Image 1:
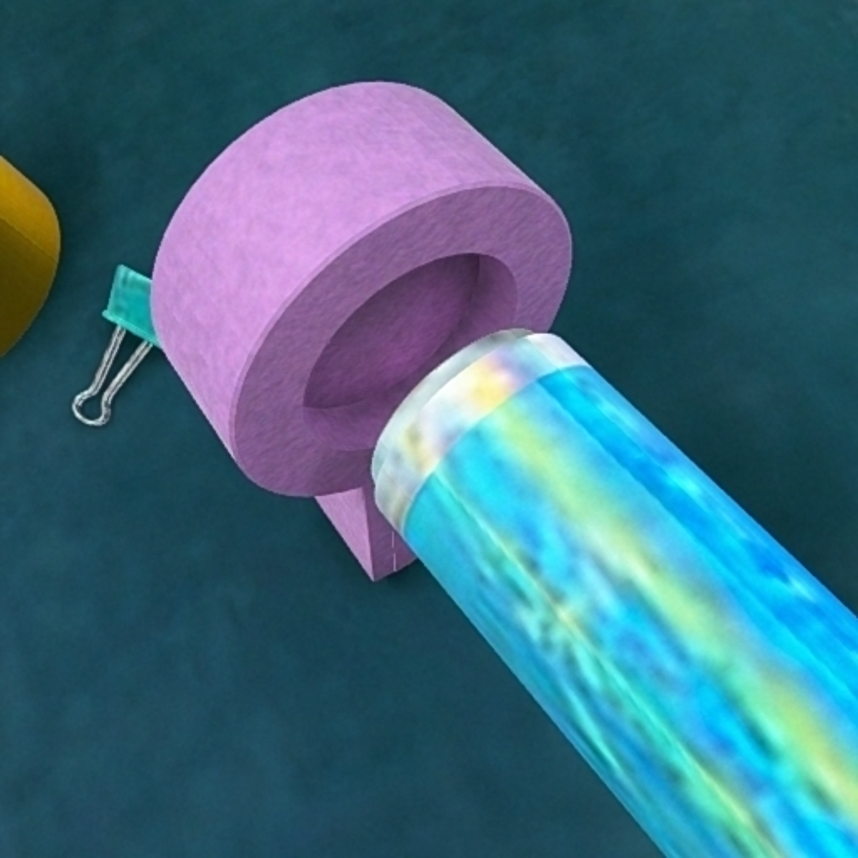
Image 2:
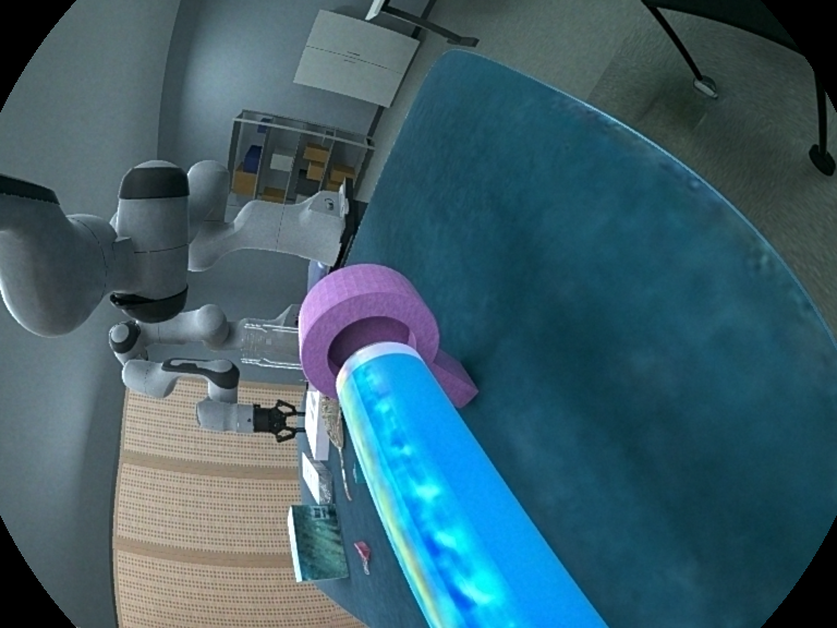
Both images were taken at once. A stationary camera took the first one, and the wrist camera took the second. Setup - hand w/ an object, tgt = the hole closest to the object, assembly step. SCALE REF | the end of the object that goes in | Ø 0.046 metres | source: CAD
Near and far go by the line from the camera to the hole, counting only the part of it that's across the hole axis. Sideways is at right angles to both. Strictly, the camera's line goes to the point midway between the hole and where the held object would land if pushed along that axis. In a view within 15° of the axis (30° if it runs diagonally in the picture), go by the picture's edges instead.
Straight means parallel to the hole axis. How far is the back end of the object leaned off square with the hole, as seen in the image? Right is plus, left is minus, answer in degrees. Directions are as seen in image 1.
2°

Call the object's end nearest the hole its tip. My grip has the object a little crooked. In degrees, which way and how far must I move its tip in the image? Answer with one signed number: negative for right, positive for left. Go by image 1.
-2°

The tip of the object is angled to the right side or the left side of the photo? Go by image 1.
It is angled to the left side.

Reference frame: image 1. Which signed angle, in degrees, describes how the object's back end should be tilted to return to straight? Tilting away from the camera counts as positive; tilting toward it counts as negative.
-3°

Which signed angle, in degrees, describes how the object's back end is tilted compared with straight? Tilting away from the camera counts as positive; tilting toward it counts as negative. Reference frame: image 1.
+3°
